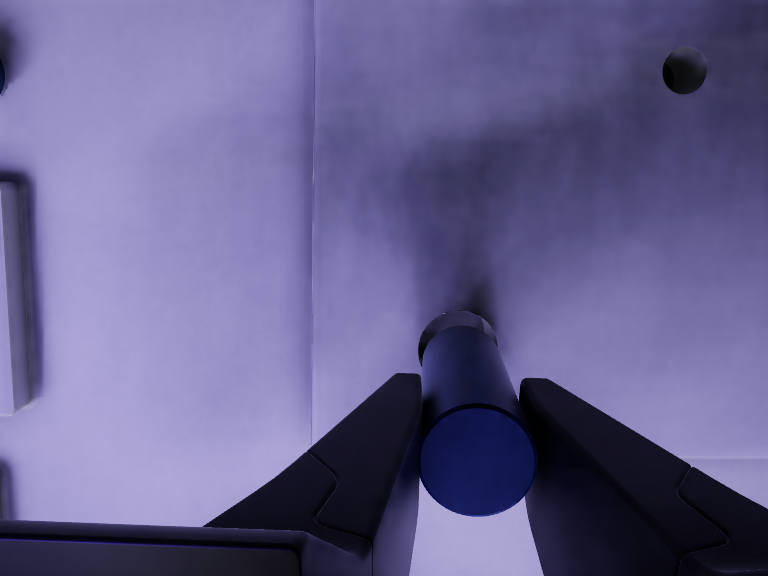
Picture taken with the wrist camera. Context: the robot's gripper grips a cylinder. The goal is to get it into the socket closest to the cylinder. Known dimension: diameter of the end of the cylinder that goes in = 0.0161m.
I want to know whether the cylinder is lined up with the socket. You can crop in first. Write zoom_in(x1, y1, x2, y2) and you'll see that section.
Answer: zoom_in(340, 290, 560, 510)
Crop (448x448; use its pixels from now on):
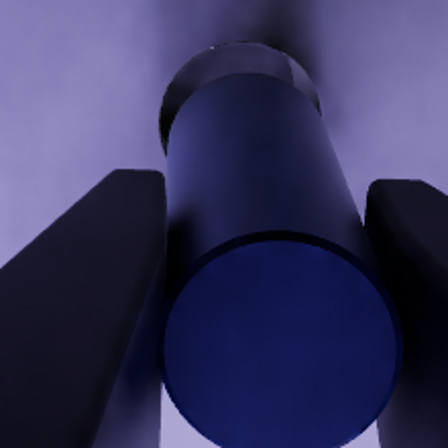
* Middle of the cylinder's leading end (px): (247, 149)
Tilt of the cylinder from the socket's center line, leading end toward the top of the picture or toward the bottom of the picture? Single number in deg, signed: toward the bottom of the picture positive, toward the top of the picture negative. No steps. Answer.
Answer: 0
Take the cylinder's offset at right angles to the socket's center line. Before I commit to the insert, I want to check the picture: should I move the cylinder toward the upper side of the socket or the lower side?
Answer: Move it toward the upper side in the picture.
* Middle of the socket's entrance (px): (240, 122)
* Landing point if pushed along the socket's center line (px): (240, 136)
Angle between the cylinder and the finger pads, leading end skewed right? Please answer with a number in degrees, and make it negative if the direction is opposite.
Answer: 2
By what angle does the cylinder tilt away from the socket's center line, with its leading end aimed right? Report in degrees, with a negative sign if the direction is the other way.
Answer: 7
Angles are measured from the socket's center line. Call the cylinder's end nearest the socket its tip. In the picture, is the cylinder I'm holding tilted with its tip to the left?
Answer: No
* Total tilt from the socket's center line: 7°
